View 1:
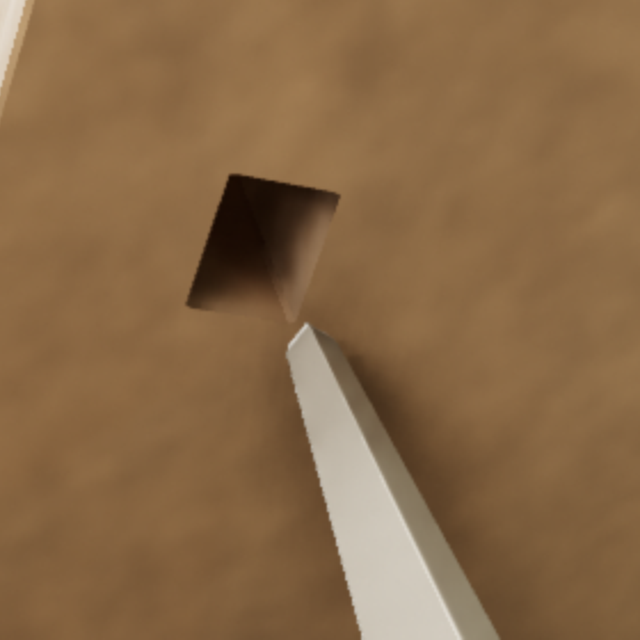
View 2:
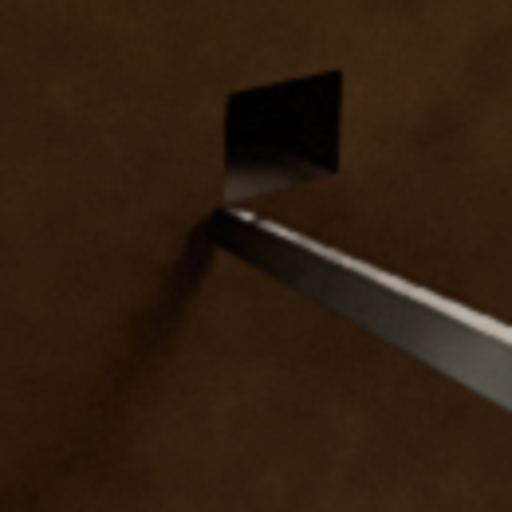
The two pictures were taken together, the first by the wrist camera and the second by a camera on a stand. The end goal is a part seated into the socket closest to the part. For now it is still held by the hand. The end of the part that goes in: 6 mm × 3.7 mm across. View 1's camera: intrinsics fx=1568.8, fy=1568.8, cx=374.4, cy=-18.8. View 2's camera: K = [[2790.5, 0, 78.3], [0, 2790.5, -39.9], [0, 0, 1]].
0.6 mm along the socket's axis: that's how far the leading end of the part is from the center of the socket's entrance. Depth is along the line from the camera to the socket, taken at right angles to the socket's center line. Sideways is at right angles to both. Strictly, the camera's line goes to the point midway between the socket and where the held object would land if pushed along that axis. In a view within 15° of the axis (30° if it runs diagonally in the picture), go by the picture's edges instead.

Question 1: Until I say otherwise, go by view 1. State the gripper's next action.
Turn the part 21° counterclockwise, as seen from its rear end. Move the part 7.7 mm to the near side. Then slide it straight in.
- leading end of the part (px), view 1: (308, 340)
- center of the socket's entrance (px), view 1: (263, 250)
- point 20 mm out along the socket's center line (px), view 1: (333, 434)
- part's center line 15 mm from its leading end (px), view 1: (364, 478)
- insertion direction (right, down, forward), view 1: [-0.26, -0.35, 0.90]
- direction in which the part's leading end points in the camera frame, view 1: [-0.26, -0.34, 0.90]
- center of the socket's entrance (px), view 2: (283, 135)
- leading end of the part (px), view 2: (220, 222)
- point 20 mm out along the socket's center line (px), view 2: (480, 225)
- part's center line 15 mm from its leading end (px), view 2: (364, 294)
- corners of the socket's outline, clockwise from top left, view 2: (226, 94), (342, 68), (338, 174), (223, 203)
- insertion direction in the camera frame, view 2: [-0.57, -0.24, 0.79]
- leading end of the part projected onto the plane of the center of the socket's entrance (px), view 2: (215, 220)
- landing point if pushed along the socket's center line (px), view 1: (306, 335)
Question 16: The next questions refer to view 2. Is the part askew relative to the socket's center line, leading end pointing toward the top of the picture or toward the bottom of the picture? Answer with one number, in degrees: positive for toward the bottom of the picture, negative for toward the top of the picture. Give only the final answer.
0
